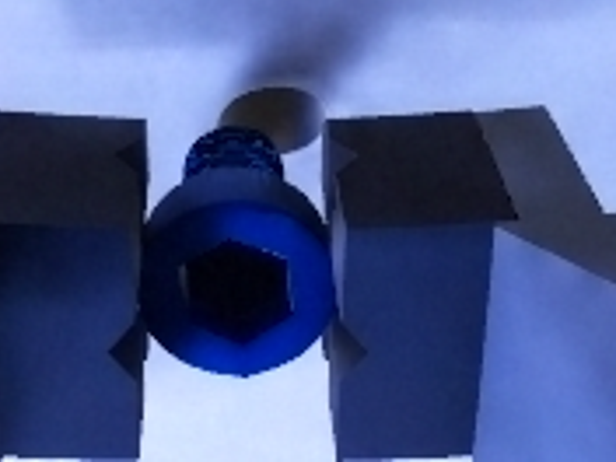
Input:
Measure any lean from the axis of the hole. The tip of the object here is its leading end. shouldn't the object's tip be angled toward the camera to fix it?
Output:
yes
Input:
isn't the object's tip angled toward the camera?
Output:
no
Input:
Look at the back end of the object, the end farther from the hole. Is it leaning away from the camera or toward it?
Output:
Toward it
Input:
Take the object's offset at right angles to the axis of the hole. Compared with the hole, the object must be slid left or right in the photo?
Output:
Right
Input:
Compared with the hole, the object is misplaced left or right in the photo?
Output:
Left
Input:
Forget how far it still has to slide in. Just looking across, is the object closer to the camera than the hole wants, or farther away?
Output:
farther away
